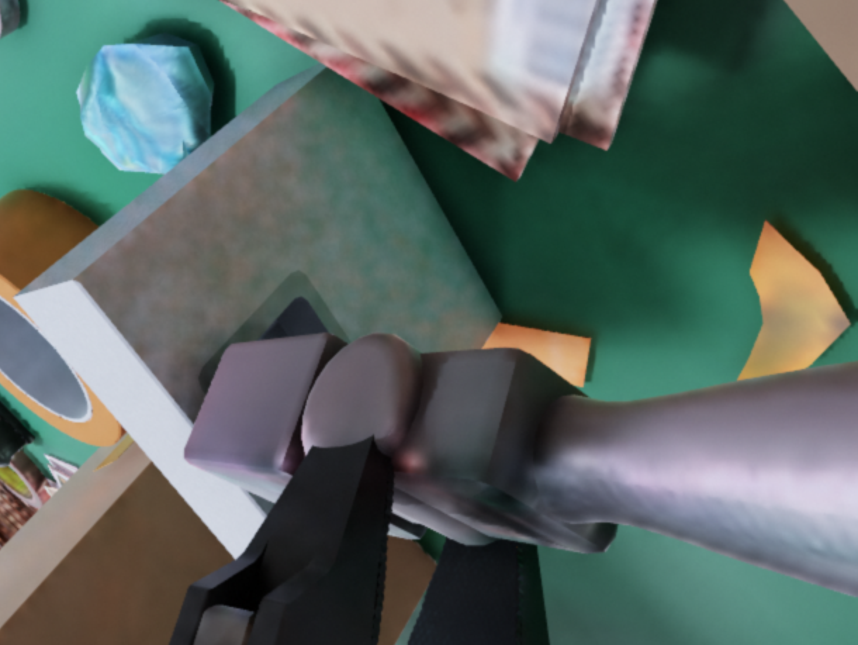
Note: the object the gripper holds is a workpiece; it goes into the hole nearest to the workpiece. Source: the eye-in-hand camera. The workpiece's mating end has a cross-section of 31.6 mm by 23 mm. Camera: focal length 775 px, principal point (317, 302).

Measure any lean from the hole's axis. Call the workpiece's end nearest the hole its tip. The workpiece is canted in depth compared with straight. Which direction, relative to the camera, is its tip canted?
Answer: Away from the camera

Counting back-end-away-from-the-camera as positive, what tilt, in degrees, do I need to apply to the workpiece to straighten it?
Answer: 4.4 degrees

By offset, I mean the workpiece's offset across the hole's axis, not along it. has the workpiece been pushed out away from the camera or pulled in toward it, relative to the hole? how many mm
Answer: pulled in toward the camera, 17 mm

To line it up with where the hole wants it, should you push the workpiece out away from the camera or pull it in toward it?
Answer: Push out

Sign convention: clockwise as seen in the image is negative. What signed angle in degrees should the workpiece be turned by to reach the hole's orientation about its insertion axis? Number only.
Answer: -22.3

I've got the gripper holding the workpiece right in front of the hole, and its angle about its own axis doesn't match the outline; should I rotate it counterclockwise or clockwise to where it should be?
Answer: Rotate it 22.3° clockwise.

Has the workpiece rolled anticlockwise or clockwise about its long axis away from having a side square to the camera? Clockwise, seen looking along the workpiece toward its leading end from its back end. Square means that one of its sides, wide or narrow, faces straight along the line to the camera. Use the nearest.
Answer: clockwise

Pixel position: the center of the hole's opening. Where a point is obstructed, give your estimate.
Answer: (310, 402)

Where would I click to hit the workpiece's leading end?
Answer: (268, 432)

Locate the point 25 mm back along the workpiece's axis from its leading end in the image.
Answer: (352, 437)

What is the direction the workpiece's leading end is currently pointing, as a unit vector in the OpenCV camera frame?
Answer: [-0.60, 0.10, 0.80]

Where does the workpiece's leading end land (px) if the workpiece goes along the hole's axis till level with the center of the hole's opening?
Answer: (243, 431)
